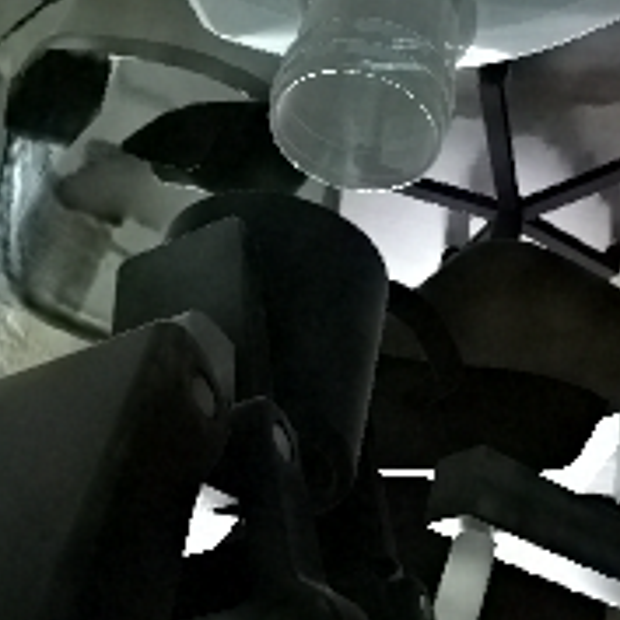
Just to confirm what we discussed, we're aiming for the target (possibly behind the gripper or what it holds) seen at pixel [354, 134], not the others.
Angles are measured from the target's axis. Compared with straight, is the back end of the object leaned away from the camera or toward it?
Toward the camera
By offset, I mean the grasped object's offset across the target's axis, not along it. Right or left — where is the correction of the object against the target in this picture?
Right
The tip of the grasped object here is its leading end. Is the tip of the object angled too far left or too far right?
Too far left
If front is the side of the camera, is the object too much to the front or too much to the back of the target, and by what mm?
Too much to the back, 8.4 mm.
